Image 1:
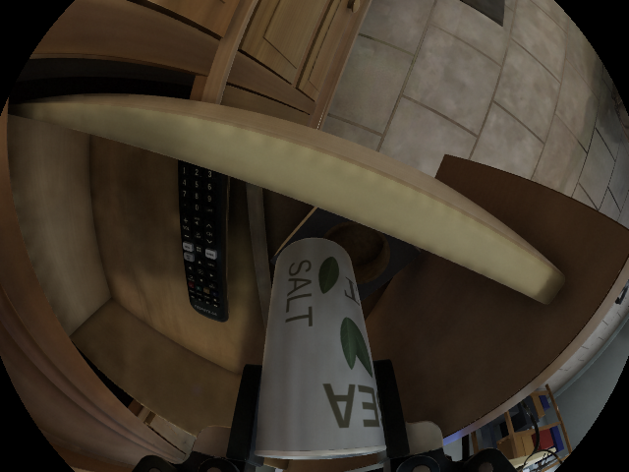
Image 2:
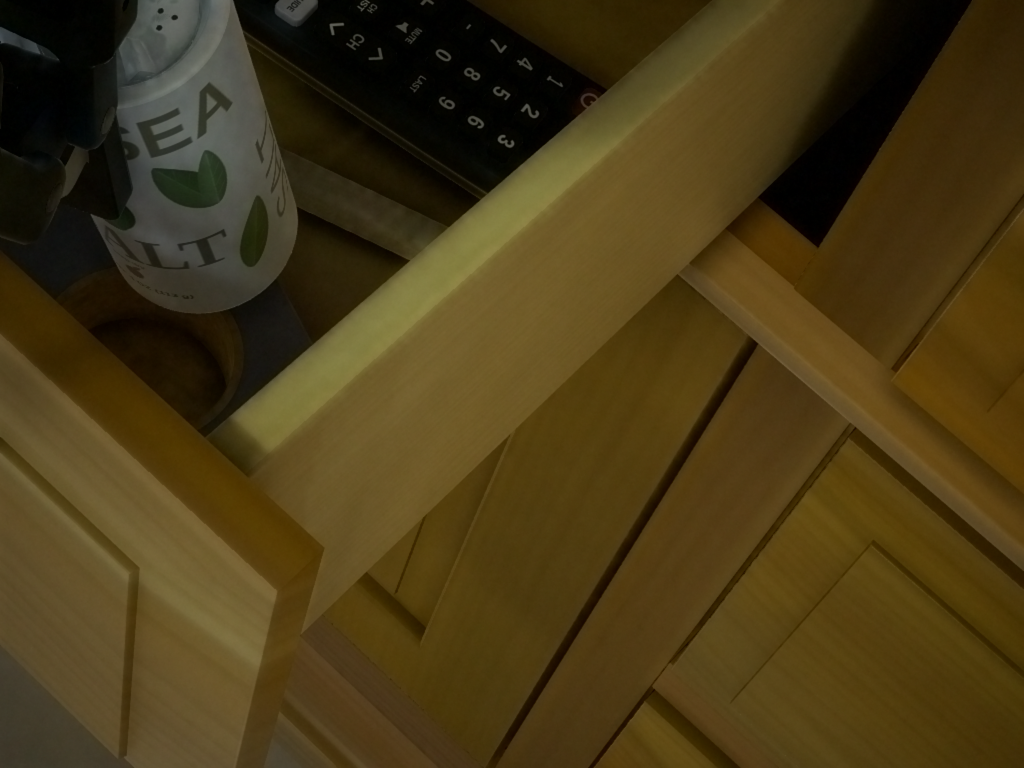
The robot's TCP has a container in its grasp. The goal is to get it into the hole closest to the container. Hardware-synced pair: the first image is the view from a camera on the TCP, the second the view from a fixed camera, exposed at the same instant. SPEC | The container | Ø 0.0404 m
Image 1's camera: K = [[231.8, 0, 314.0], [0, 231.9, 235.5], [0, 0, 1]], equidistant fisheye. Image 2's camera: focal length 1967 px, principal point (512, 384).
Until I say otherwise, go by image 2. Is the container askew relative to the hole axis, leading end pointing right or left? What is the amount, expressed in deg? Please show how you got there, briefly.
Leading end at (205, 231)
50 mm back along its center line: (159, 118)
If it were straight, that would be at (222, 92)
The difference has a component of 59.5 px left
At about 5.26 px/mm, that's 59.5 / 5.26 = 11.3 mm
Its rear end leans asin(11.3 / 50) = 13° that way, so its leading end points right
Answer: 13 deg right
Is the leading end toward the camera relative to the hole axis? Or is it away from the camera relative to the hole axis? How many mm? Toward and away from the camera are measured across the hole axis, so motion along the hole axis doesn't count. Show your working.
Image 2: leading end at (205, 231), hole at (140, 352)
Image 1: leading end at (313, 267), hole at (354, 255)
Let g be the gap along the axis, d the offset away from image 2's camera, and s the offset to the right in image 2
s ≈ 11.5 mm
In image 2 it looks 27.1 mm out along the axis: 0.49 g + 0.87 d - 0.02 s = 27.1
In image 1 it looks -21.1 mm across the axis (right is positive): -0.93 d - 0.37 s = -21.1
Solving: g = 23.6 mm, d = 18.1 mm
Answer: 18.1 mm away
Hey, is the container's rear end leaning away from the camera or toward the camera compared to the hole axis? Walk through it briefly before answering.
Leading end at (205, 231)
50 mm back along its center line: (159, 118)
If it were straight, that would be at (222, 92)
The difference has a component of 27.9 px toward the camera
At about 4.21 px/mm, that's 27.9 / 4.21 = 6.6 mm
Its rear end leans asin(6.6 / 50) = 8° that way, so its leading end points away from the camera
Answer: Toward
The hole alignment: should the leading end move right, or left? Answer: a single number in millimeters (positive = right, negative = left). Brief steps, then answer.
Leading end at (205, 231), hole at (140, 352)
Gap along the axis ≈ 23.8 mm
Pushed straight in, it lands at (199, 287)
Its miss has a component of 52.0 px right
Scale that way ≈ 4.54 px/mm
Offset = 52.0 / 4.54 = 11.5 mm
Answer: -11.5
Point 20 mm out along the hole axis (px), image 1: (352, 272)
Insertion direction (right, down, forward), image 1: [0.18, -0.41, 0.90]
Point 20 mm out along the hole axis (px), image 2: (143, 306)
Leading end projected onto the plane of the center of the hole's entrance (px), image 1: (320, 247)
